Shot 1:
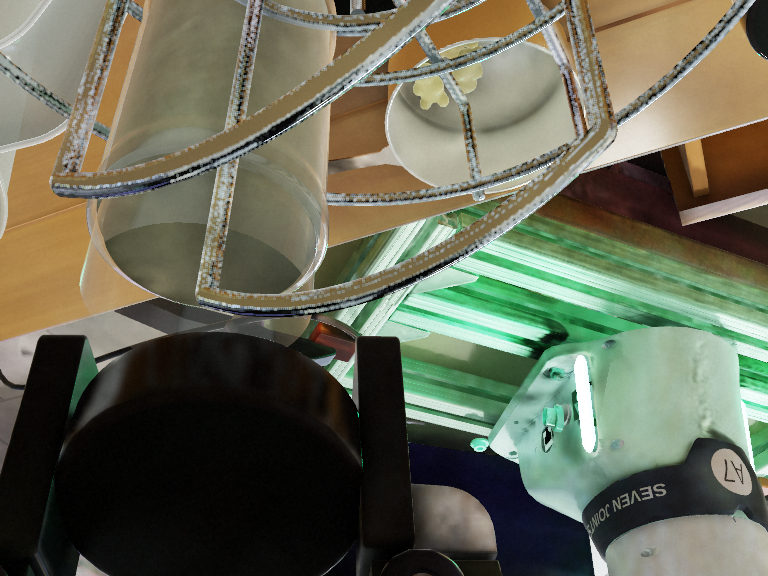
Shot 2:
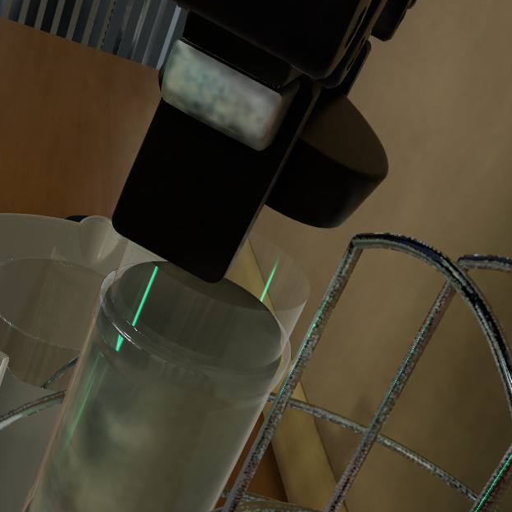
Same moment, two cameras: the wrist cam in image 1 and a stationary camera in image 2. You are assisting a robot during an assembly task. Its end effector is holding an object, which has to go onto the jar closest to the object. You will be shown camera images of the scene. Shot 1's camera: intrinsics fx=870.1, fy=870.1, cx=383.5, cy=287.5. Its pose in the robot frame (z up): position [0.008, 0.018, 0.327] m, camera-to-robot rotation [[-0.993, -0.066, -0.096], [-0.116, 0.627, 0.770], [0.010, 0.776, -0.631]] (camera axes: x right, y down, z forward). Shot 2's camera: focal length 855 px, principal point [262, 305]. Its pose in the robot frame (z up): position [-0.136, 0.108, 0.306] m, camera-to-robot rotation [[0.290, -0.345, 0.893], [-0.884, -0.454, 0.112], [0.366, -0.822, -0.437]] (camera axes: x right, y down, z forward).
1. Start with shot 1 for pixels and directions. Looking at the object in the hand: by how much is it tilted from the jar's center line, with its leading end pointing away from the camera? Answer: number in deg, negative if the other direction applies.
17
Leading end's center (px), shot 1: [221, 446]
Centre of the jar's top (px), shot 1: [207, 246]
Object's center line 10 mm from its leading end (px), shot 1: [214, 494]
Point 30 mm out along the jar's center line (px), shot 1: [185, 384]
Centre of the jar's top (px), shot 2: [202, 307]
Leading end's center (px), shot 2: [256, 142]
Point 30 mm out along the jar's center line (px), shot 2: [252, 184]
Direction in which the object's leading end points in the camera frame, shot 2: [-0.61, 0.64, 0.46]
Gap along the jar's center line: 40.3 mm
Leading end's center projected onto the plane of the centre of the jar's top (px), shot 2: [187, 316]
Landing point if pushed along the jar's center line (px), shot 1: [244, 251]
